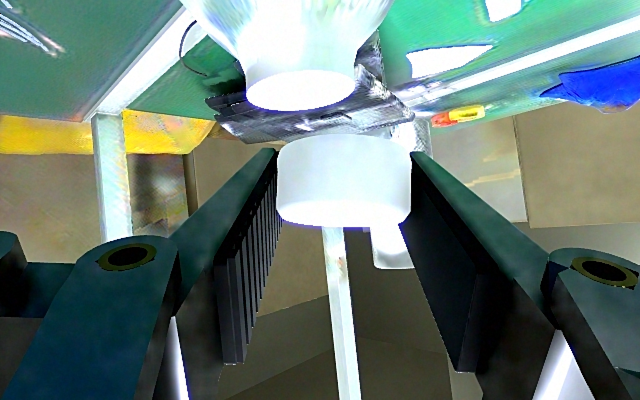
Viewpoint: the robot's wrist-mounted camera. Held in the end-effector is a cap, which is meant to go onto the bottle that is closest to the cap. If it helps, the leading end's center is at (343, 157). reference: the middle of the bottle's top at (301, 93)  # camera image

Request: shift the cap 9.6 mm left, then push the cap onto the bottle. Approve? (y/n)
No. Swing the cap's rear end 8° right and 8° farther from the camera, pivoting on its leading end. Then make that move, and guide it straight on.
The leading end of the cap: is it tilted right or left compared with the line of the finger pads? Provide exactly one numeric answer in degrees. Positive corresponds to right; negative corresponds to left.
0
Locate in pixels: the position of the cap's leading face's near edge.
(346, 133)
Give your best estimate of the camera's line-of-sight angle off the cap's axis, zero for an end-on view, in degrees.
72
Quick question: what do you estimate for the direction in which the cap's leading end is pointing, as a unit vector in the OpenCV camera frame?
[0.03, -0.98, 0.19]
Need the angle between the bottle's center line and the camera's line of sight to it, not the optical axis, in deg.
70
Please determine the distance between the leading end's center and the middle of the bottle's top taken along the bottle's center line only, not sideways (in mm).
19.4
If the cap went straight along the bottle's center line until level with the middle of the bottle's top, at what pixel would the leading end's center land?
(335, 88)
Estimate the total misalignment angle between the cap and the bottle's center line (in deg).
11
